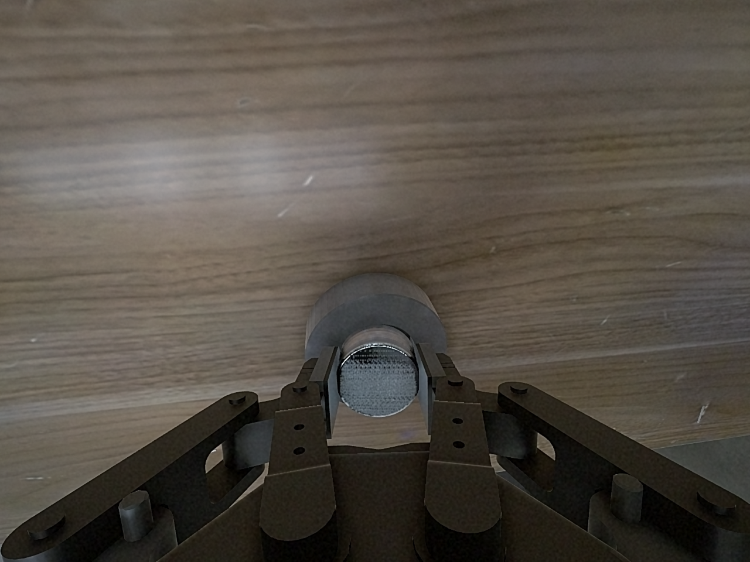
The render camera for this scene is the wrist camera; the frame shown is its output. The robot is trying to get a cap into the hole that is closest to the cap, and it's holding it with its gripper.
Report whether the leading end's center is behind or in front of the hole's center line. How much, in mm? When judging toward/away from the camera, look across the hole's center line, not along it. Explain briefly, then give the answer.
Leading end at [377, 359], hole at [377, 356]
Gap along the axis ≈ 6.1 mm
Pushed straight in, it lands at [375, 350]
Its miss has a component of 5.7 px toward the viewer
Scale that way ≈ 1.61 px/mm
Offset = 5.7 / 1.61 = 3.5 mm
=> in front, 3.5 mm
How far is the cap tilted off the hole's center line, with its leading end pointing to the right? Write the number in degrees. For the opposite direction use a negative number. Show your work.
Leading end at [377, 359]
10 mm back along its center line: [377, 371]
If it were straight, that would be at [380, 374]
The difference has a component of 2.1 px to the left
At about 2.3 px/mm, that's 2.1 / 2.3 = 0.9 mm
Its rear end leans asin(0.9 / 10) = 5° that way, so its leading end points to the right
=> 5
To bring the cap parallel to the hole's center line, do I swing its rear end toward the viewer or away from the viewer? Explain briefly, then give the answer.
Leading end at [377, 359]
10 mm back along its center line: [377, 371]
If it were straight, that would be at [380, 374]
The difference has a component of 3.9 px toward the viewer
At about 1.71 px/mm, that's 3.9 / 1.71 = 2.3 mm
Its rear end leans asin(2.3 / 10) = 13° that way, so its leading end points away from the viewer
=> away
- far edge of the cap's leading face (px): [383, 392]
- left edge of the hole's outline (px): [340, 364]
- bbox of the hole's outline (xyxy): [339, 324, 415, 384]
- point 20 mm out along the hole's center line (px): [384, 386]
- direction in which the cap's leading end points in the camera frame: [-0.01, -0.29, 0.96]
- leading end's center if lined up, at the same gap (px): [379, 364]
